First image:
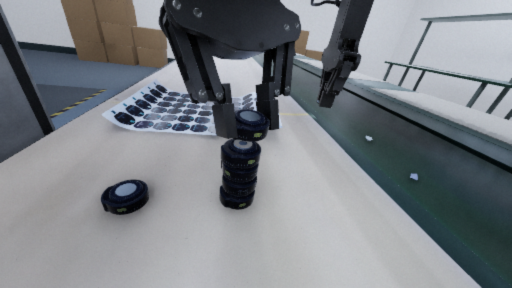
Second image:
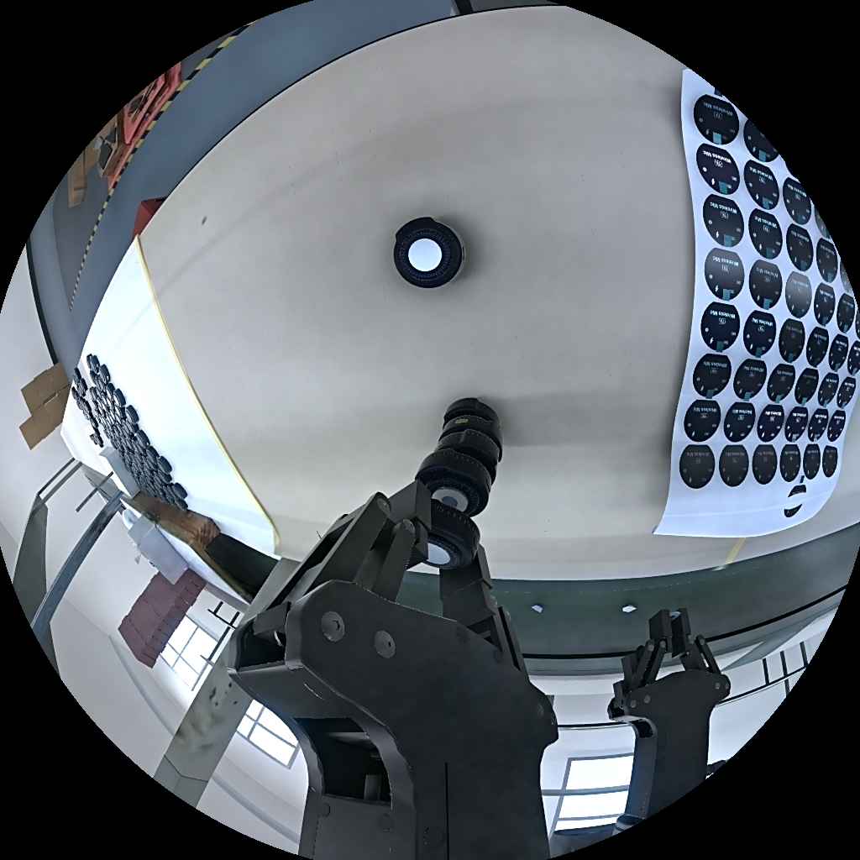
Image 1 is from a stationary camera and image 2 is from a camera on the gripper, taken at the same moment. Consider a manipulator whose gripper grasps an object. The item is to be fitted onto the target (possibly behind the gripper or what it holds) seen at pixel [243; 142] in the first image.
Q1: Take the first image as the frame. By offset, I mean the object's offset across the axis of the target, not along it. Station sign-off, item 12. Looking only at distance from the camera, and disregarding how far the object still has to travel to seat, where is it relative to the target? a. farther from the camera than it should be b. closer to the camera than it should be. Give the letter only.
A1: b

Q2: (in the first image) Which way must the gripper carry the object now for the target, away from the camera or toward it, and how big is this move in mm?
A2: Away from the camera, 0.7 mm.

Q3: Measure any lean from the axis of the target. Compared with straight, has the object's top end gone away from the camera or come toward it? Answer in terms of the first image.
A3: Toward

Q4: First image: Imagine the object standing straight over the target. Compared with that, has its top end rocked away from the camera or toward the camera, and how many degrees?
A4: Toward the camera, 5 degrees.

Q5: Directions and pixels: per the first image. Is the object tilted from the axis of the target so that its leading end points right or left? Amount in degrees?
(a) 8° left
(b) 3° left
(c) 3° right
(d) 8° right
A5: b

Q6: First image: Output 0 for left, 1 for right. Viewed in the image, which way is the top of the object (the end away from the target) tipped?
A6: 1
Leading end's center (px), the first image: (246, 130)
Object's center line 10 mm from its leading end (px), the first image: (248, 118)
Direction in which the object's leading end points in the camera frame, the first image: [-0.17, 0.81, 0.56]
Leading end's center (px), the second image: (441, 525)
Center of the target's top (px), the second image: (449, 502)
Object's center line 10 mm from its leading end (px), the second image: (431, 547)
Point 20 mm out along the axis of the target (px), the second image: (436, 543)
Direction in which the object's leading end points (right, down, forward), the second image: [0.35, -0.58, 0.74]
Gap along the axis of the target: 10.7 mm
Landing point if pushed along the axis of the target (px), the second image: (447, 504)
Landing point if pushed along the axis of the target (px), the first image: (245, 143)
